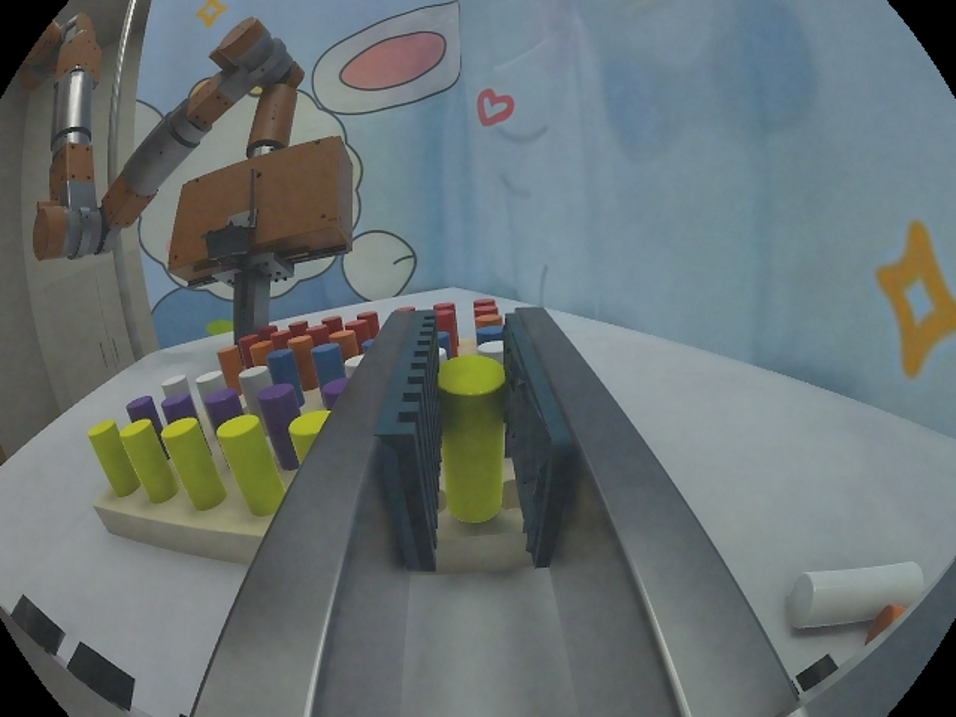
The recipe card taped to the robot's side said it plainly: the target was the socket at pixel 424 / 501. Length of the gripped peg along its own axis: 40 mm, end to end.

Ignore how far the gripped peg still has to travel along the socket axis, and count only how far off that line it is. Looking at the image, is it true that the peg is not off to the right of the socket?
No
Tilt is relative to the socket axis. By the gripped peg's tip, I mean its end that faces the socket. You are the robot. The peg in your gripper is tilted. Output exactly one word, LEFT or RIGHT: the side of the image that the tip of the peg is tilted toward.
LEFT
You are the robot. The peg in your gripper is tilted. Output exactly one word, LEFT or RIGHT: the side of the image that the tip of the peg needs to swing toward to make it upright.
RIGHT
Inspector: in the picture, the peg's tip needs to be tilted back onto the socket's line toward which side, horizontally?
Right
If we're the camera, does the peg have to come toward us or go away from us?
away from us
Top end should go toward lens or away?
away
